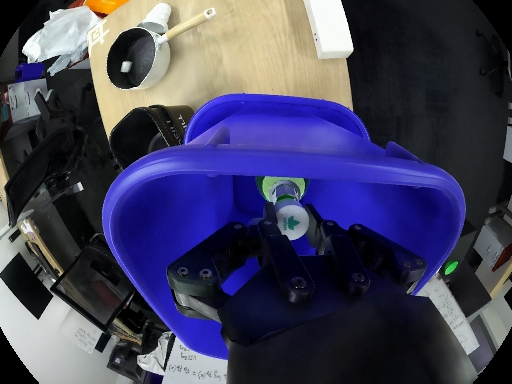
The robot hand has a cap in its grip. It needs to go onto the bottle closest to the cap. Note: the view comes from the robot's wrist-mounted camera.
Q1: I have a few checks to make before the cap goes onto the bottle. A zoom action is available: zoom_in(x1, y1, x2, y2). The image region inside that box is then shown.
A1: zoom_in(230, 150, 330, 250)
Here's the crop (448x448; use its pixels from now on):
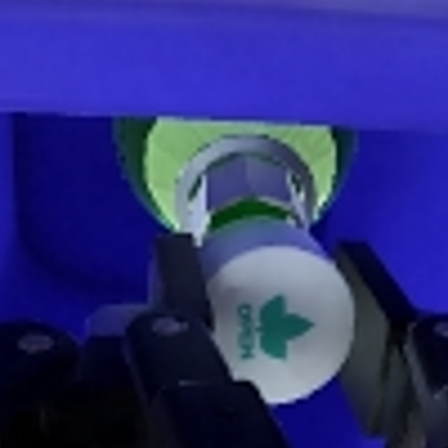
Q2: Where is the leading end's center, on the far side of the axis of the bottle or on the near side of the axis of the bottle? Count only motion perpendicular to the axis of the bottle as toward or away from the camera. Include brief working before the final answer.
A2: Leading end at (256, 291), bottle at (251, 245)
Gap along the axis ≈ 13.6 mm
Pushed straight on, it lands at (252, 254)
Its miss has a component of 9.4 px to the far side
Scale that way ≈ 4.14 px/mm
Offset = 9.4 / 4.14 = 2.3 mm
Final answer: far side
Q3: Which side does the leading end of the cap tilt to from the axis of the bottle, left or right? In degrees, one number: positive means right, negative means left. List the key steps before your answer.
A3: Leading end at (256, 291)
20 mm back along its center line: (274, 327)
If it were straight, that would be at (263, 354)
The difference has a component of 13.6 px right
At about 5.74 px/mm, that's 13.6 / 5.74 = 2.4 mm
Its tail end leans asin(2.4 / 20) = 7° that way, so its leading end points left
Final answer: -7
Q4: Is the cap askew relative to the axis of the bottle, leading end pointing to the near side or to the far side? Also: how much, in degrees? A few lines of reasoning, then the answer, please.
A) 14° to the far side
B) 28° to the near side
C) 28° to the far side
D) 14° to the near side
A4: If it were straight, the cap would be seen about 34° from end-on
It's seen about 20° from end-on
Its tail end leans 34 - 20 = 14° to the near side, so its leading end points to the far side
Final answer: A
